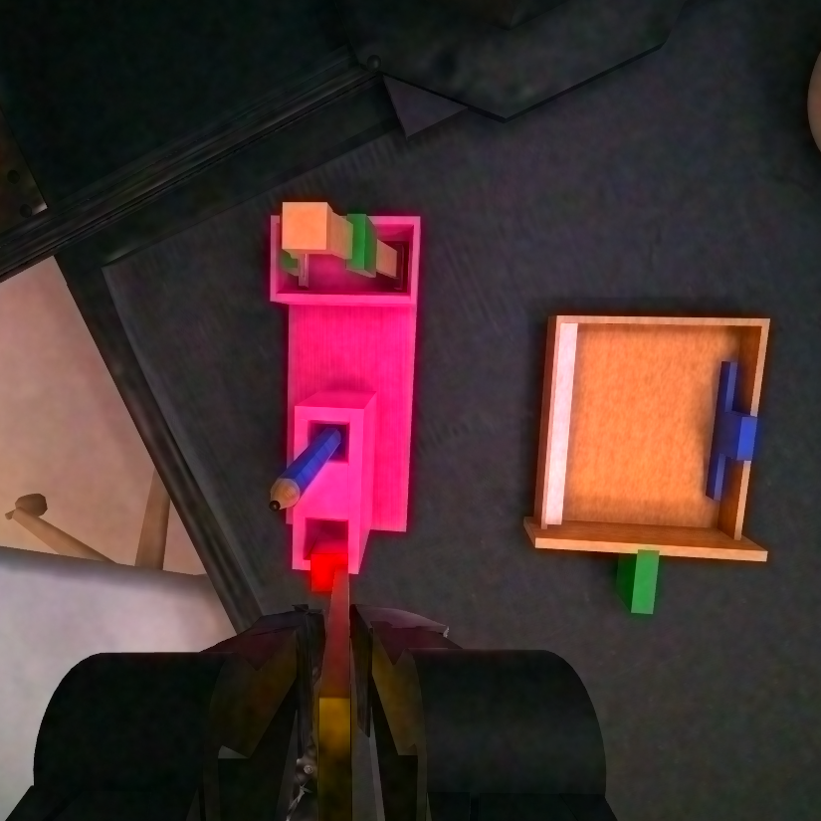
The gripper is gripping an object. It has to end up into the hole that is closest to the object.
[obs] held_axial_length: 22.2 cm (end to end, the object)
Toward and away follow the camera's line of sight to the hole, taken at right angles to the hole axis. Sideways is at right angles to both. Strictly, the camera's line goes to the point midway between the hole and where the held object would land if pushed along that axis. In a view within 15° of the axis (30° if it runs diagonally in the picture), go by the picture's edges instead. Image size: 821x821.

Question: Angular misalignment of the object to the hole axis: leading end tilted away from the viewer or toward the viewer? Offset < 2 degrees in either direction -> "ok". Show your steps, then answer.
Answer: Leading end at (332, 554)
50 mm back along its center line: (330, 568)
If it were straight, that would be at (315, 597)
The difference has a component of 30.4 px toward the viewer
At about 2.25 px/mm, that's 30.4 / 2.25 = 13.5 mm
Its tail end leans asin(13.5 / 50) = 16° that way, so its leading end points away from the viewer
So: Away
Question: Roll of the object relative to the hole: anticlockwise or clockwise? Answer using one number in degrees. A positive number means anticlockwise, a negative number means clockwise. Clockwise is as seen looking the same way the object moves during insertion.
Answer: 3
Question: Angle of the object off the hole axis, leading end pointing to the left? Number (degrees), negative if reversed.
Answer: 1
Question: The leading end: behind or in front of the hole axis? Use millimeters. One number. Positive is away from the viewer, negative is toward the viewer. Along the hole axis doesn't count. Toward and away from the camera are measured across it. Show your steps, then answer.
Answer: Leading end at (332, 554), hole at (325, 539)
Gap along the axis ≈ 5.6 mm
Pushed straight in, it lands at (334, 550)
Its miss has a component of 6.8 px away from the viewer
Scale that way ≈ 1.88 px/mm
Offset = 6.8 / 1.88 = 3.6 mm
So: 3.6
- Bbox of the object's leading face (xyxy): [317, 539, 348, 570]
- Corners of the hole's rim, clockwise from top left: (304, 517), (348, 520), (346, 562), (303, 558)
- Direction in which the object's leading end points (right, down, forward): [0.01, 0.08, 1.00]
